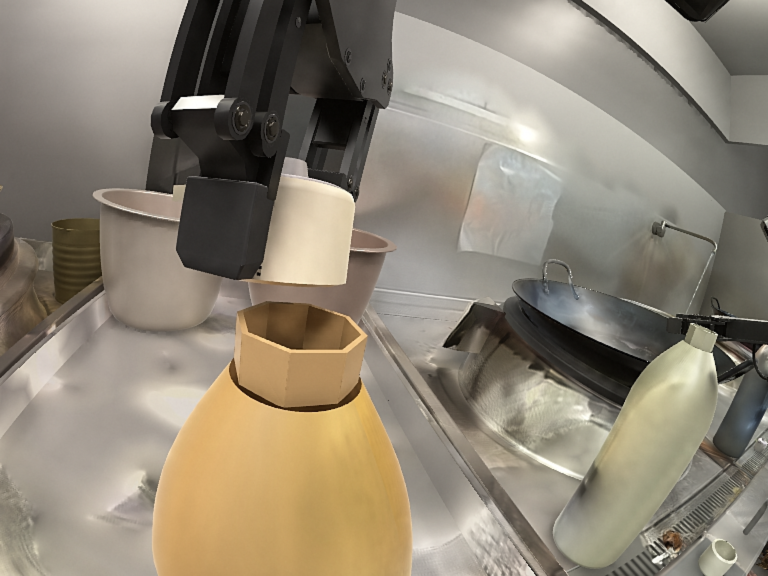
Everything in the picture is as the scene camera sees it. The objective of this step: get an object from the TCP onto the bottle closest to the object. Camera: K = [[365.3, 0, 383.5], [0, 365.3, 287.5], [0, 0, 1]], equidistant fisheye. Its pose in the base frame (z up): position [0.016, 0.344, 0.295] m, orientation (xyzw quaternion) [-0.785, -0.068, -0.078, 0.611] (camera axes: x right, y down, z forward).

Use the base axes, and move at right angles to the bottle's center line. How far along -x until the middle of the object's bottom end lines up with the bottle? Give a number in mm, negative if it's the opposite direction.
-10.5
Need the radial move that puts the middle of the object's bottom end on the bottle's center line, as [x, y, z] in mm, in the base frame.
[10.5, -9.7, 0.0]
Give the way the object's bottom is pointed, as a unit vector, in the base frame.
[0.07, -0.17, -0.98]
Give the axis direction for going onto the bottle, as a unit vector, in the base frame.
[0.00, 0.00, -1.00]
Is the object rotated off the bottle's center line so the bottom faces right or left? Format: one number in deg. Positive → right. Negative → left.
+2
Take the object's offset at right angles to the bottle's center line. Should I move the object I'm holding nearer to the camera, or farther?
I should move it nearer.
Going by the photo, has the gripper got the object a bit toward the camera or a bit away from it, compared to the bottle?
A bit away from the camera, 11.8 mm.
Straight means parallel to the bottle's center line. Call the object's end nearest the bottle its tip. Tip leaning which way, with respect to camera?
Toward the camera.
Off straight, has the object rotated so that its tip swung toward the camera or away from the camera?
Toward the camera
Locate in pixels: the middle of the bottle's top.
(301,323)
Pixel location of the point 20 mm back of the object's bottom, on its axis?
(284,202)
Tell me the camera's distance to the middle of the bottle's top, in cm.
8.6 cm
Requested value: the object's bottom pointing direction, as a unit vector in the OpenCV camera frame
[-0.13, 0.99, 0.08]
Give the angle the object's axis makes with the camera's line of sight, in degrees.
85
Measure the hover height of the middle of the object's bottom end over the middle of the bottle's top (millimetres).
6.5
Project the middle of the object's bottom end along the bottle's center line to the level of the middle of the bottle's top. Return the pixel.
(271,302)
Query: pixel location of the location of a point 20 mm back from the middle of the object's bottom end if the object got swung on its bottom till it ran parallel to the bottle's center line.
(286,201)
